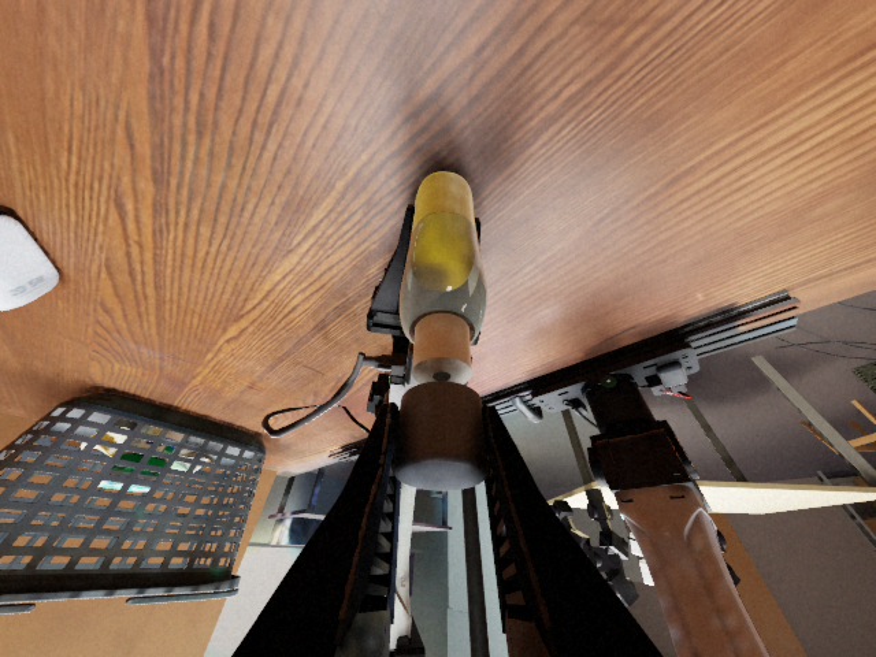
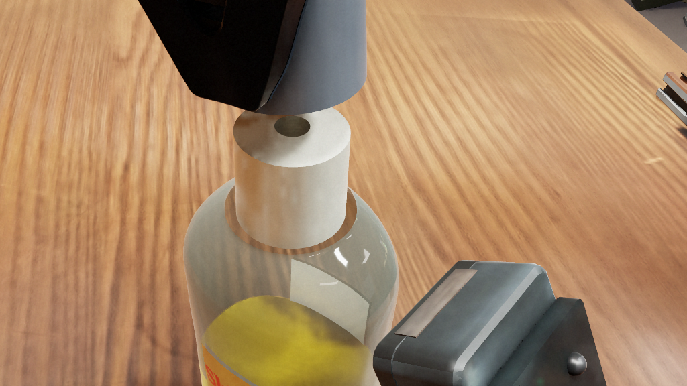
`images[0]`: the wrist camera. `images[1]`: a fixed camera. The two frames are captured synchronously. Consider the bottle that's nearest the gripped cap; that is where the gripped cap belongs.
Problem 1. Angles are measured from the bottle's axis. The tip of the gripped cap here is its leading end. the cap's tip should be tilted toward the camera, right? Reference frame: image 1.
yes

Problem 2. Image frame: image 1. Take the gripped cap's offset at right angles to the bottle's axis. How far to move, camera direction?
1 mm away from the camera.
